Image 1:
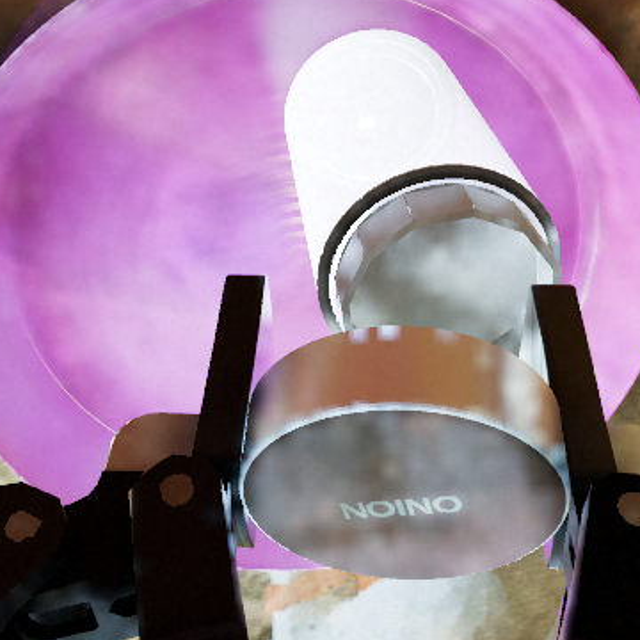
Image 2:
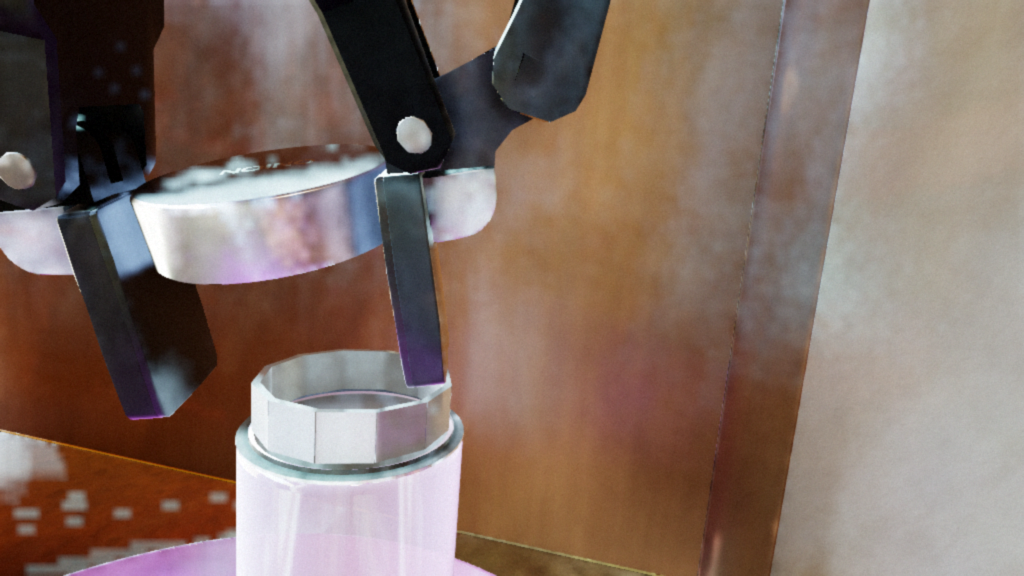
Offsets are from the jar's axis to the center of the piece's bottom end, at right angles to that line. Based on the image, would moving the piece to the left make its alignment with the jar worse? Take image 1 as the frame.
Yes
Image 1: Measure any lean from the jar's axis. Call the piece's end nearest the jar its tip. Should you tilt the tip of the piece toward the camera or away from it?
away
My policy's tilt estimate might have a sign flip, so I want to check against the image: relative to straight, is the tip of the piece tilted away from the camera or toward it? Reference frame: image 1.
The tip is tilted toward the camera.
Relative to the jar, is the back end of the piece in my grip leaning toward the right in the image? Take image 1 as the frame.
No
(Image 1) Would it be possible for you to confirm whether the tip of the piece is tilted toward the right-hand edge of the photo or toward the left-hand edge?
It is tilted toward the right-hand edge.
